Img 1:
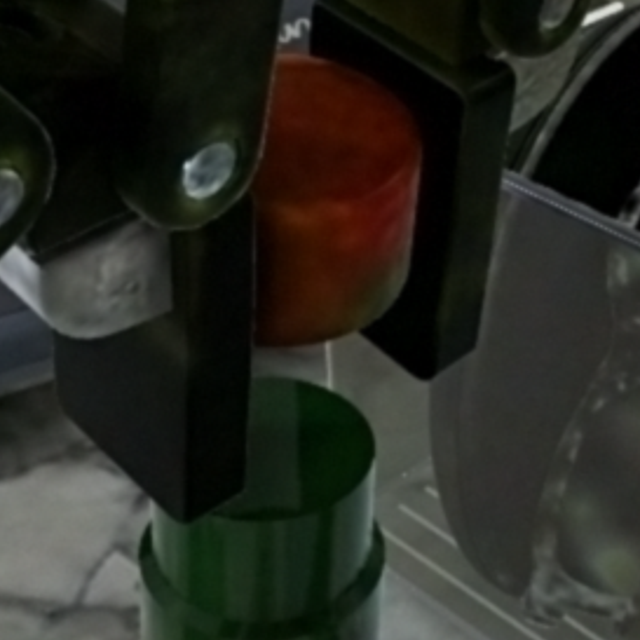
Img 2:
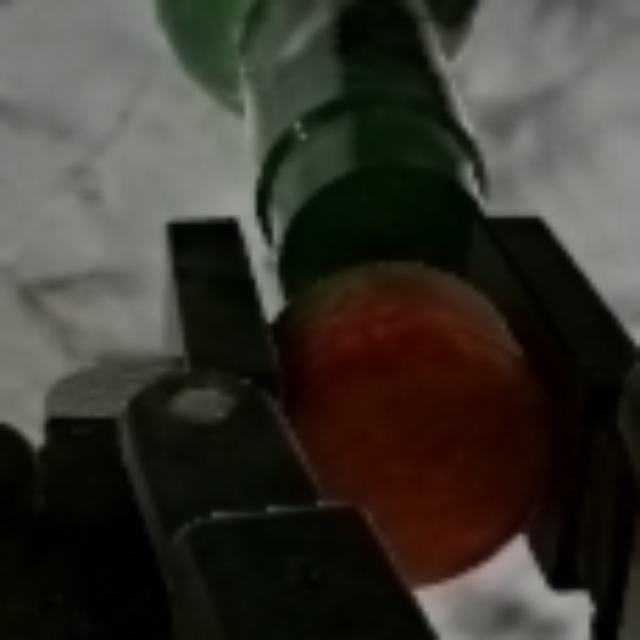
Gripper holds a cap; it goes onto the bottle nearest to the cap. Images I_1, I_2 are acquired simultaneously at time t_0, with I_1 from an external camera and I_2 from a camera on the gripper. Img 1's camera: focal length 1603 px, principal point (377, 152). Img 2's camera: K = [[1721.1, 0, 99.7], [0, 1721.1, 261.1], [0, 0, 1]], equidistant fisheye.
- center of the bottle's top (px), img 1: (262, 444)
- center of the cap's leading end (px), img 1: (274, 255)
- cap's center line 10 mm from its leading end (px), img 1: (277, 173)
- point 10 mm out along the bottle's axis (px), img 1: (261, 363)
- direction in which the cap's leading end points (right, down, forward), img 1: [-0.07, 0.80, 0.60]
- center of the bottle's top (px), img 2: (387, 262)
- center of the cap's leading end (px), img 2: (381, 389)
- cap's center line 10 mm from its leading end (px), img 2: (402, 440)
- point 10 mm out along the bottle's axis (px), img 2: (400, 315)
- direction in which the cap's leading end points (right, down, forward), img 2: [-0.05, -0.39, 0.92]
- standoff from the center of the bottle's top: 20.3 mm
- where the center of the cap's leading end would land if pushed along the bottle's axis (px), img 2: (357, 275)
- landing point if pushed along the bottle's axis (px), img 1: (275, 424)
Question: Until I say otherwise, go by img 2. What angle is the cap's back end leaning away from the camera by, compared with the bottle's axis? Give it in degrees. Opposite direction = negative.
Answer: -6
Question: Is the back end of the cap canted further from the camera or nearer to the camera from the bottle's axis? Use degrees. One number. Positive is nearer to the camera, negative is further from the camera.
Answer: 6
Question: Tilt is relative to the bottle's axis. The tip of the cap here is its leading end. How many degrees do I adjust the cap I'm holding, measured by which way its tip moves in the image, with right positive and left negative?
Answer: 6°
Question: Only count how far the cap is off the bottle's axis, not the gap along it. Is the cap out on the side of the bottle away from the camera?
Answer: Yes
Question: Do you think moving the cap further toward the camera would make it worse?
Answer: No
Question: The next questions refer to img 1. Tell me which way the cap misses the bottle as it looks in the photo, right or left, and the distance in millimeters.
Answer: Right, 1.3 millimeters
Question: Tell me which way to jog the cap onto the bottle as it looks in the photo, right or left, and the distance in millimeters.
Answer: Left, 1.3 millimeters
